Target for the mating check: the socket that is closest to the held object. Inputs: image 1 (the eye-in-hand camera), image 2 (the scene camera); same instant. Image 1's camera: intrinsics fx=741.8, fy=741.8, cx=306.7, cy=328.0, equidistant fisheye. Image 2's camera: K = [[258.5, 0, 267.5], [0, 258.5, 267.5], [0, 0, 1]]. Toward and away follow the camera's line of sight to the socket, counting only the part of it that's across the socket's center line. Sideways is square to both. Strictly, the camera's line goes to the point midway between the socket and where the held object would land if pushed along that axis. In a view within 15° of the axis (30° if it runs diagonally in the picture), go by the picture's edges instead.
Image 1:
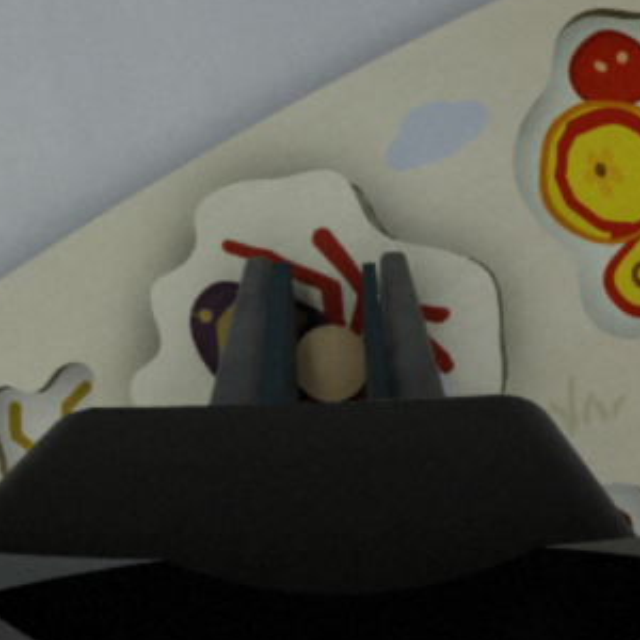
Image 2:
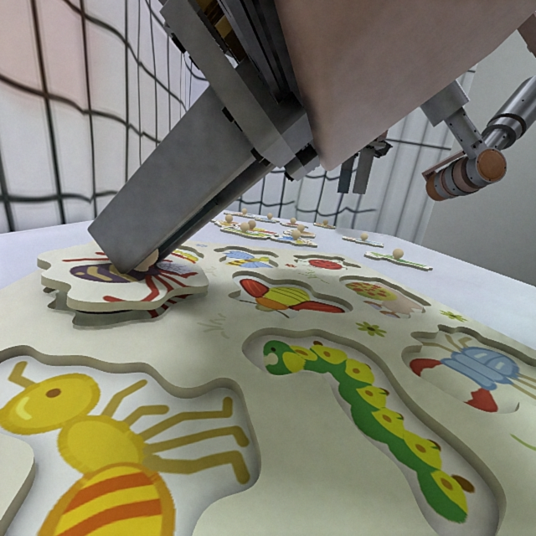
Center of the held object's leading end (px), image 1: [316, 354]
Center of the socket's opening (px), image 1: [336, 347]
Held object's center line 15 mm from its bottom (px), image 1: [314, 360]
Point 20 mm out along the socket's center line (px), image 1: [332, 336]
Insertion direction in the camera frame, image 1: [0.07, 0.11, 0.99]
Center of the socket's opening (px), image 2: [135, 289]
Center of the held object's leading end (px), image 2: [133, 276]
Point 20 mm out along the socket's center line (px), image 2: [135, 246]
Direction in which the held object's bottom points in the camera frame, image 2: [-0.28, 0.92, 0.28]
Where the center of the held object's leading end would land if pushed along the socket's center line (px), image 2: [133, 292]
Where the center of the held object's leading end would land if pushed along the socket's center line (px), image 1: [319, 357]

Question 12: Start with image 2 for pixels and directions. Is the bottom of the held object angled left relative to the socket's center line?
Yes

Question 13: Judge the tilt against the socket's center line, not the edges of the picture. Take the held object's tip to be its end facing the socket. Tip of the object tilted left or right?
Left

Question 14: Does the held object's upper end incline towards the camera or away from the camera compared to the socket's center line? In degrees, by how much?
Towards, 4 deg

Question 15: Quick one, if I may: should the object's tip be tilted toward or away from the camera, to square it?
Toward

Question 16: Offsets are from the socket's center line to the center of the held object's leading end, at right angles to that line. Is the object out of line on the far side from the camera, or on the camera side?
On the camera side, 3.7 mm.

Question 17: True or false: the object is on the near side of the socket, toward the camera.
True
